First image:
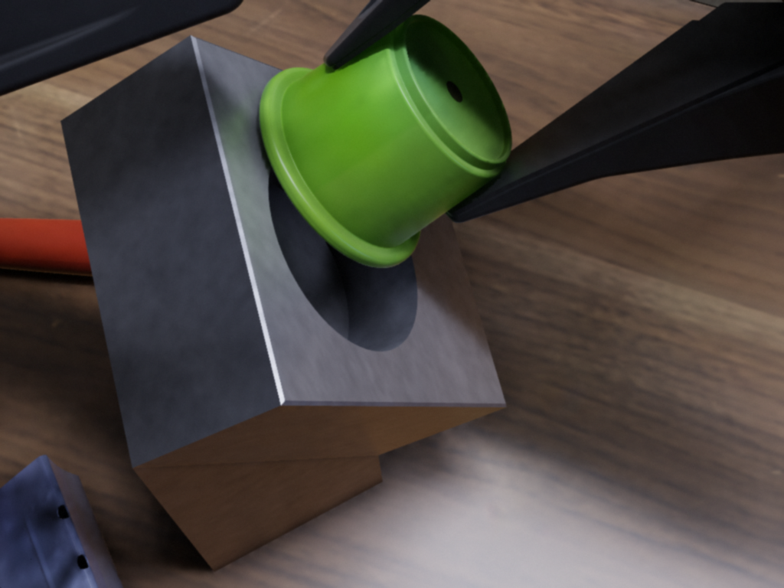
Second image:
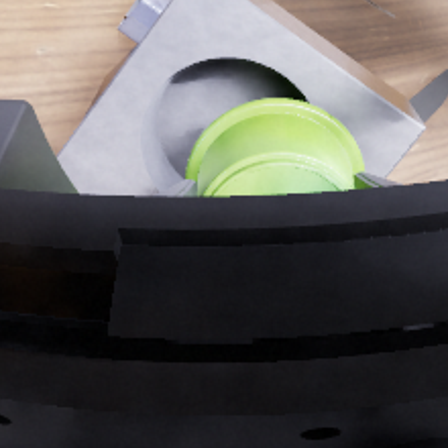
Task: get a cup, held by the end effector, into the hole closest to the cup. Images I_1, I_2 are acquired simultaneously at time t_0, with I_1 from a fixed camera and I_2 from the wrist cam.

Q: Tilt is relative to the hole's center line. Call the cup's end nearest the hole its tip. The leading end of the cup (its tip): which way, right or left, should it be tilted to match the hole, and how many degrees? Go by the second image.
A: Right, 5°
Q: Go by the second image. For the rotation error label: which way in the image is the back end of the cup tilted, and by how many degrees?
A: Right, 5°
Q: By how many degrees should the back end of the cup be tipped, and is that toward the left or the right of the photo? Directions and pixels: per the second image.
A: 5°, toward the left.
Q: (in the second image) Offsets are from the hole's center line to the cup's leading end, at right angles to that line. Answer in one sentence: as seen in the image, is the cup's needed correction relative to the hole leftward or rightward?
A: Its needed correction is leftward.
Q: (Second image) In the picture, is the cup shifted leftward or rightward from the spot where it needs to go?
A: It's shifted rightward.
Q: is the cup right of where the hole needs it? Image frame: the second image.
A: yes
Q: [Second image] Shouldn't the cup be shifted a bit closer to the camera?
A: Yes
